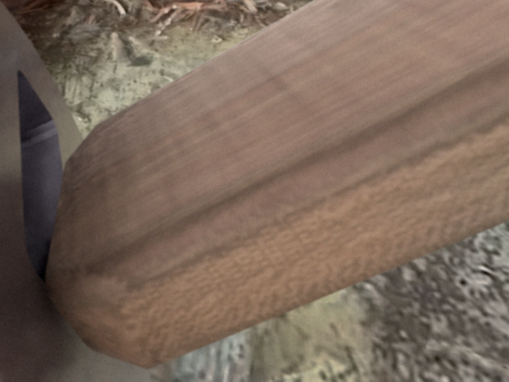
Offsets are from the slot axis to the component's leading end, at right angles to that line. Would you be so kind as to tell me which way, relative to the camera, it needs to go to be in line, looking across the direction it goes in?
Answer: Away from the camera
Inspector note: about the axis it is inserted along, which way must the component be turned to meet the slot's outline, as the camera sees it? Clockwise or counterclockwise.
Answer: counterclockwise
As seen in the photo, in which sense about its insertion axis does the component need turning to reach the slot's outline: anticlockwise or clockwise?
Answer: anticlockwise
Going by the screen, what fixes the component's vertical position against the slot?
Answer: Bring it higher
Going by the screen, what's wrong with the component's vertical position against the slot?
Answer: It's low
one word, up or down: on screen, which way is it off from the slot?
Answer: down
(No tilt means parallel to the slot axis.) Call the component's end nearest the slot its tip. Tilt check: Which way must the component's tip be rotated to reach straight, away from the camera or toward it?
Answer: The tip must be rotated 7° toward the camera.
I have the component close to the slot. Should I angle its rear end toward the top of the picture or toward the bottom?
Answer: Bottom
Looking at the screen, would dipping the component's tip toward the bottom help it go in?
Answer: No
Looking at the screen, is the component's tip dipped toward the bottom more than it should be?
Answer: Yes
